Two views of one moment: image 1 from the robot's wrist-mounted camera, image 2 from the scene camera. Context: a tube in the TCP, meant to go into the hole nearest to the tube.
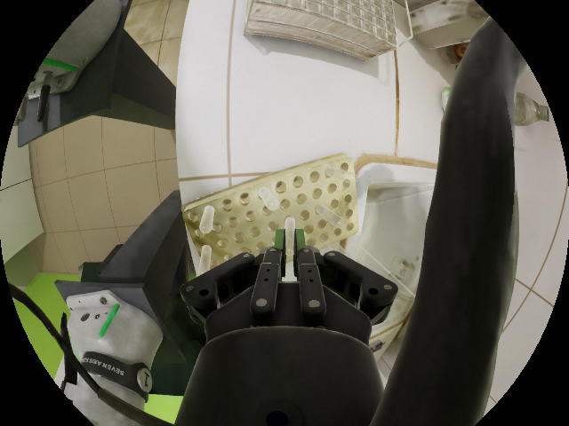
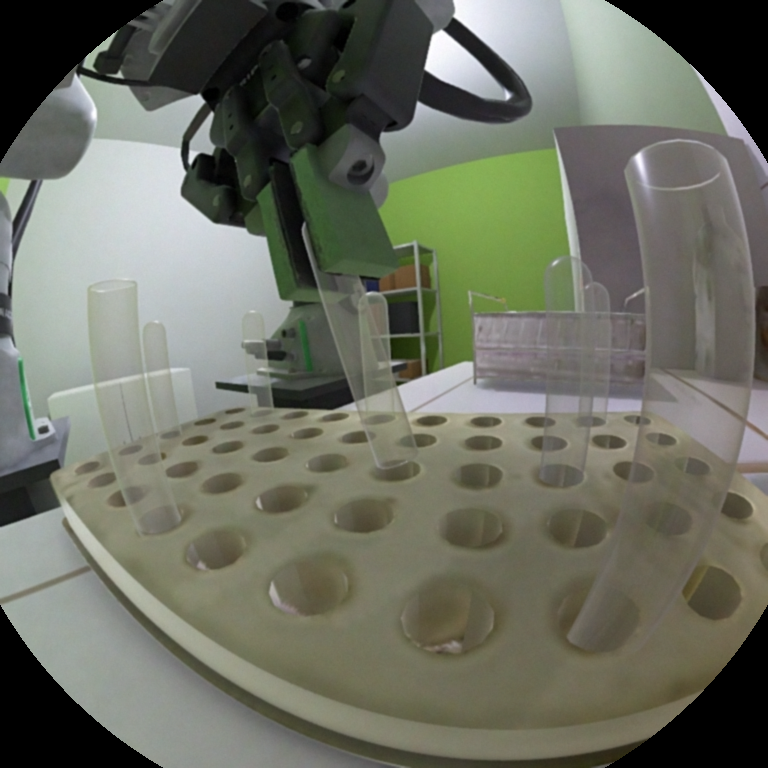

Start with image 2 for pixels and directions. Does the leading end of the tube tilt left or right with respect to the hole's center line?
Right
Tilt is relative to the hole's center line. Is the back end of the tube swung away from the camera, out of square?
Yes
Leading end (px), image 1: (290, 221)
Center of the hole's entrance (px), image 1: (289, 220)
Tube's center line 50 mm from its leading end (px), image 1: (289, 240)
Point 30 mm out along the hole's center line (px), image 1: (297, 230)
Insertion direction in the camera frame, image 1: [-0.28, -0.33, 0.90]
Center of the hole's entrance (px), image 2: (397, 469)
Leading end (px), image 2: (398, 460)
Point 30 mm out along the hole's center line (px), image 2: (390, 354)
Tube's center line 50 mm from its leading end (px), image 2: (337, 279)
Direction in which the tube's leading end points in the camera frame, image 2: [0.32, 0.95, 0.00]
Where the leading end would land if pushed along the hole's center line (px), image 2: (398, 469)
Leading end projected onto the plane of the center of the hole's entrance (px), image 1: (289, 220)
